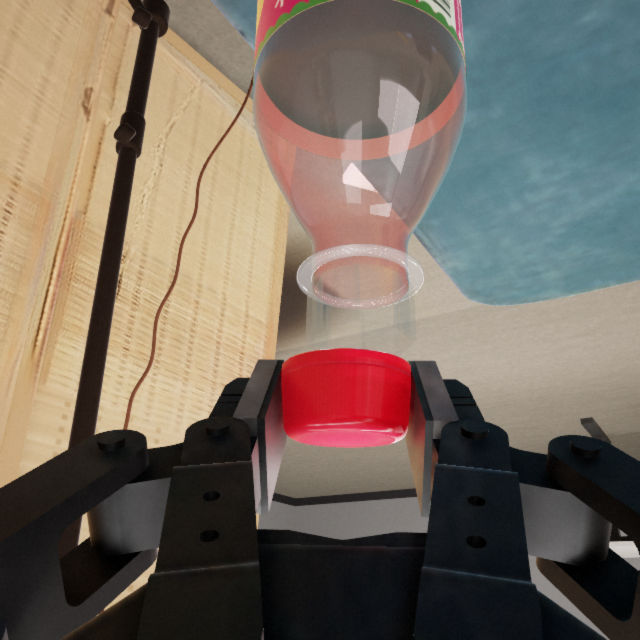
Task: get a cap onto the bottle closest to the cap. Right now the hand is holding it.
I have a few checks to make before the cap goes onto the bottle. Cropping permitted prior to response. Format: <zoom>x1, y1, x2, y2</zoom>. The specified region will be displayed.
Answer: <zoom>240, 270, 450, 480</zoom>
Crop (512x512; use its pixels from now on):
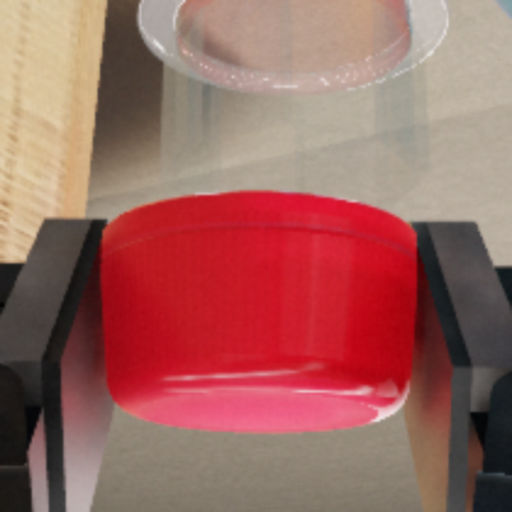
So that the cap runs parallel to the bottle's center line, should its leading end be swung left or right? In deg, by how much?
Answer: left, 0.2°
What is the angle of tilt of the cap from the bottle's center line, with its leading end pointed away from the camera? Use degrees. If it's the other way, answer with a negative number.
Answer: -4.9
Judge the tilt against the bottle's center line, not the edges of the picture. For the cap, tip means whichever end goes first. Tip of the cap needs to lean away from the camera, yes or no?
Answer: Yes
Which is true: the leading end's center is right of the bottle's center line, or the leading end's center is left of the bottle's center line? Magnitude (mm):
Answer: left, 4 mm
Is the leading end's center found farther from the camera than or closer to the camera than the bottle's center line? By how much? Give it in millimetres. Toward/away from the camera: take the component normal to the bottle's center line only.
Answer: farther, 7 mm
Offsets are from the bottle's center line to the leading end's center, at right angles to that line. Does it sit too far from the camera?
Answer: Yes.
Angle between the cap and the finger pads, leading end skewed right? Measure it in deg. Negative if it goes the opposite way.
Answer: -0.1
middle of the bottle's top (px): (294, 176)
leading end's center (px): (258, 236)
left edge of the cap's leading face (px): (102, 236)
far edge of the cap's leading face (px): (260, 276)
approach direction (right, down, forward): [0.02, -0.90, 0.43]
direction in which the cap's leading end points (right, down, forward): [0.02, -0.94, 0.35]
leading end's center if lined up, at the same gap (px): (294, 211)
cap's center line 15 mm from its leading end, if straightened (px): (258, 381)
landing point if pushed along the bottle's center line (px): (258, 202)
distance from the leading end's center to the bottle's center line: 8 mm
